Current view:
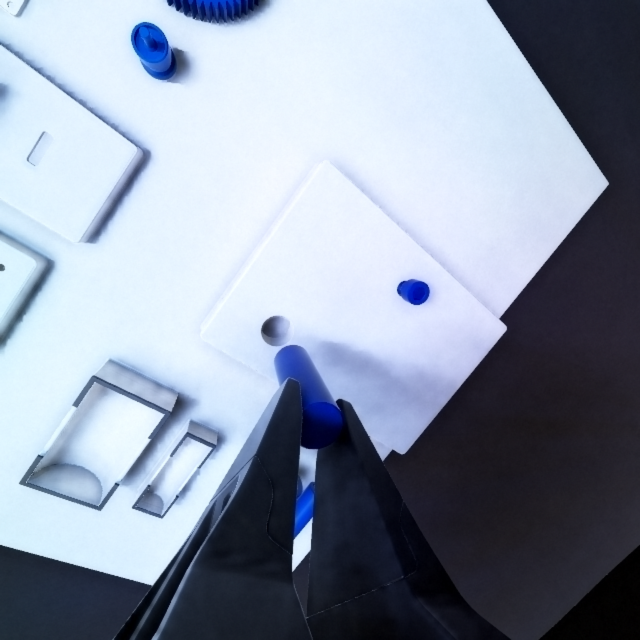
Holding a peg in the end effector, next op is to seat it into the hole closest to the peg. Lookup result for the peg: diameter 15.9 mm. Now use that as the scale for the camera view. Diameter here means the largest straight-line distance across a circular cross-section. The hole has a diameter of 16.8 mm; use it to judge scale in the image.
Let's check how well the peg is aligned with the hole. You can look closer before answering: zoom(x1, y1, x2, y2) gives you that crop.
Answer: zoom(190, 280, 380, 470)
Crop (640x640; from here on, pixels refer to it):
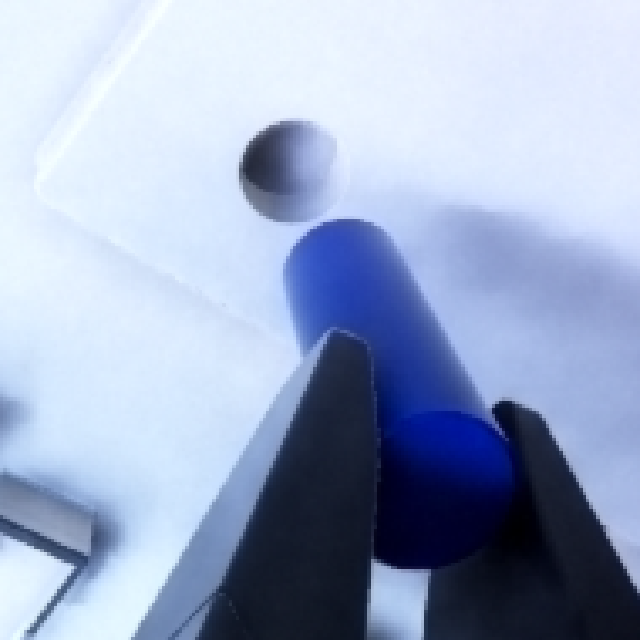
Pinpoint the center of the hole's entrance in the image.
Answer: [295, 172]
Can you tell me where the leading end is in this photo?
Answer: [343, 275]
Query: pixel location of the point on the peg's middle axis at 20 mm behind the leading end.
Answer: [371, 345]
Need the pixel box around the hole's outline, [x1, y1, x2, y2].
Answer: [240, 120, 349, 223]
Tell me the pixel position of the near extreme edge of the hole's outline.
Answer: [277, 122]
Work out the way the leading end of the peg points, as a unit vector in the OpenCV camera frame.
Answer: [-0.24, -0.27, 0.93]
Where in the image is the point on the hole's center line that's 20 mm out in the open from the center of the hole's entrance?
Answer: [310, 217]
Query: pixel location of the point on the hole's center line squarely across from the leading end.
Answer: [320, 248]
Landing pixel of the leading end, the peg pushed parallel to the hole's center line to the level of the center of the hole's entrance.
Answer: [314, 195]
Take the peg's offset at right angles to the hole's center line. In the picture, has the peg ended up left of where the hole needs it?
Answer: No
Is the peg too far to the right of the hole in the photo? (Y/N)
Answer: Y
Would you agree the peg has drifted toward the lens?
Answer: No
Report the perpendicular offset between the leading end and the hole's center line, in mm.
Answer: 4.9
